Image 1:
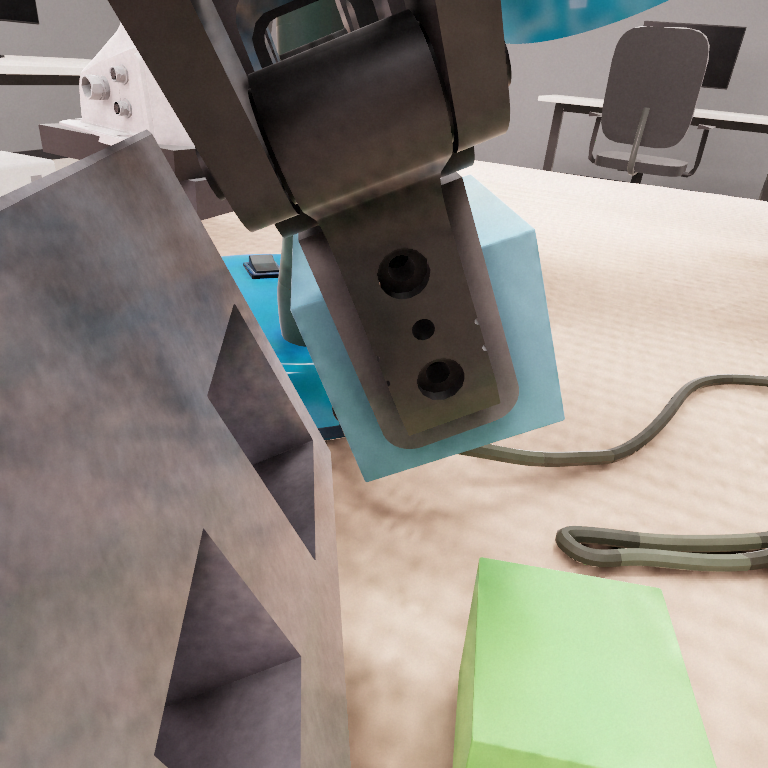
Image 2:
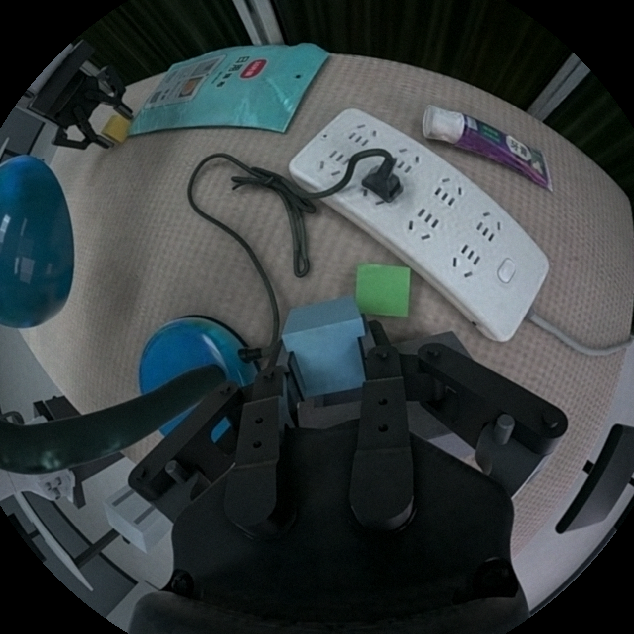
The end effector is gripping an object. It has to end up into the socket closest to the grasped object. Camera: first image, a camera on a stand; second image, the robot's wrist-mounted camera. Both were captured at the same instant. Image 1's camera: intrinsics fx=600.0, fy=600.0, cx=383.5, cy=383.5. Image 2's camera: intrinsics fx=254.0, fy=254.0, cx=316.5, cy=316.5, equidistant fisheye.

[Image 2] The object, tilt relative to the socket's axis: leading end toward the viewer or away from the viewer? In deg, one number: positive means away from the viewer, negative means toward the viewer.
-4

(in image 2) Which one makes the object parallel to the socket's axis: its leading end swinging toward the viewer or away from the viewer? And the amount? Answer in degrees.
4 degrees away

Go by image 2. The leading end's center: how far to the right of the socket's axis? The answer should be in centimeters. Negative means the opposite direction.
-0.33

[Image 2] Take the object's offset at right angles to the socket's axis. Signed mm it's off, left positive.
3.3 mm

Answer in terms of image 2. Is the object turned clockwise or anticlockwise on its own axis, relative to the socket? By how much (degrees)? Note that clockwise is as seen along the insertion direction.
2 degrees anticlockwise

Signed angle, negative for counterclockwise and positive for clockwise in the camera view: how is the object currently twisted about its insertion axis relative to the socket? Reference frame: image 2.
-2°

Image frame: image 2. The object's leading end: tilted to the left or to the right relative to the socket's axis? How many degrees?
1 degree left

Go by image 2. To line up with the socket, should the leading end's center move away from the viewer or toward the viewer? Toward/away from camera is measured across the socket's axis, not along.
away

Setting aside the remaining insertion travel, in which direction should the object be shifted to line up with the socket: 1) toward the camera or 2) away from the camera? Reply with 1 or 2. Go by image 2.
2
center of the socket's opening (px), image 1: [272, 423]
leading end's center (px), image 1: [326, 352]
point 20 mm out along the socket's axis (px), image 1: [371, 382]
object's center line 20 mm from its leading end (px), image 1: [433, 316]
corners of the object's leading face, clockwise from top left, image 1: [292, 233], [350, 378], [365, 484], [289, 309]
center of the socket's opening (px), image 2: [345, 381]
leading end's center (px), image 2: [336, 372]
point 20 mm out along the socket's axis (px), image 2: [338, 355]
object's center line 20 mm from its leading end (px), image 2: [328, 340]
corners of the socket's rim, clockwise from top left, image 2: [316, 368], [371, 357], [380, 396], [313, 408]
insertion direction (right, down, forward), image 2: [0.25, 0.87, 0.43]
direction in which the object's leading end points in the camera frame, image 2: [0.23, 0.90, 0.36]
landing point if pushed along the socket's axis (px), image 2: [341, 391]
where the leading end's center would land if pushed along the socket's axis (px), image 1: [252, 383]
